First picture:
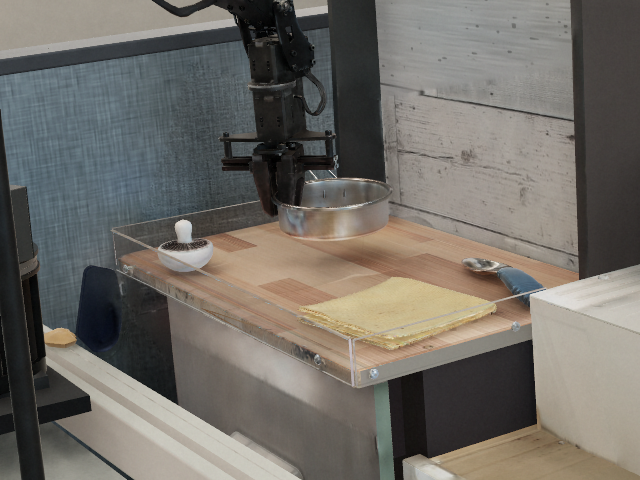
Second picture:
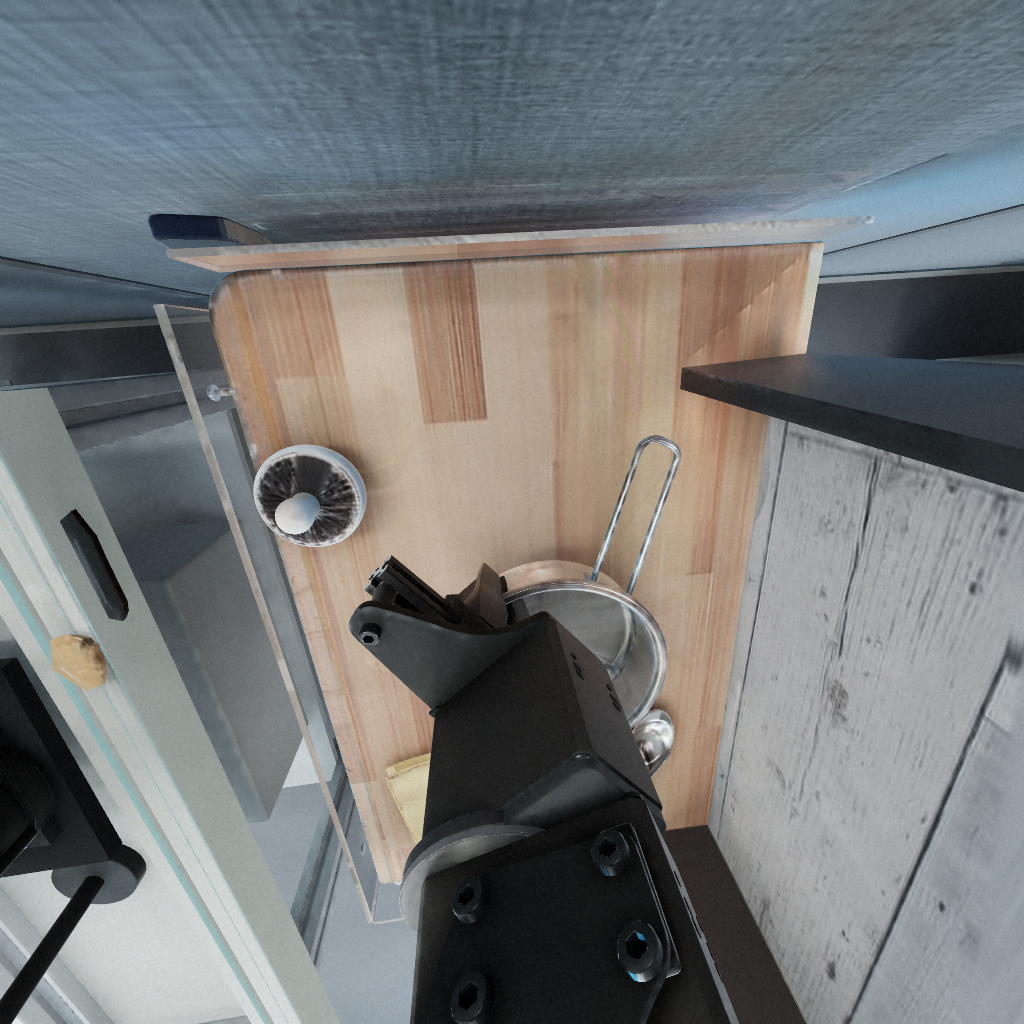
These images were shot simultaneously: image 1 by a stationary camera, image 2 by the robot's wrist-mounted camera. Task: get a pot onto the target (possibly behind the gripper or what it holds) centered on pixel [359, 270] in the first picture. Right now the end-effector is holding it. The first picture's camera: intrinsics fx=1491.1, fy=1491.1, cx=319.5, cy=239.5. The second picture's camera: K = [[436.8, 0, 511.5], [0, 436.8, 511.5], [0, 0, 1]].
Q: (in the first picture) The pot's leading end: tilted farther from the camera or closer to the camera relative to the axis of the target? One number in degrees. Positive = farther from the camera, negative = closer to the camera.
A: 1
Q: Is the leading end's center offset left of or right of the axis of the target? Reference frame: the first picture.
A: Left
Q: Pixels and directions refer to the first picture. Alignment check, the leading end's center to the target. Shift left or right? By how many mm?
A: Right, 18.1 mm
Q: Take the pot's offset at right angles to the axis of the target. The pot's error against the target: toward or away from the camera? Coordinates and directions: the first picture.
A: Away
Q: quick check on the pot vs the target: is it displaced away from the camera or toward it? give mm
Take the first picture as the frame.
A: away from the camera, 22.2 mm
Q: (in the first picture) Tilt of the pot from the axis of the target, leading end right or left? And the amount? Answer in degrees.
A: Left, 1°
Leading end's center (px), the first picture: (334, 227)
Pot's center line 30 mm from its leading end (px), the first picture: (332, 191)
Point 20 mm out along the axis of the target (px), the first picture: (358, 246)
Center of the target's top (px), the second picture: (544, 642)
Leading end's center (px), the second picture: (545, 636)
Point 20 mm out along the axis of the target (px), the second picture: (551, 665)
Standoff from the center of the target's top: 31.8 mm
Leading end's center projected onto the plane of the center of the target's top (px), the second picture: (535, 601)
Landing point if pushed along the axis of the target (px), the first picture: (337, 264)
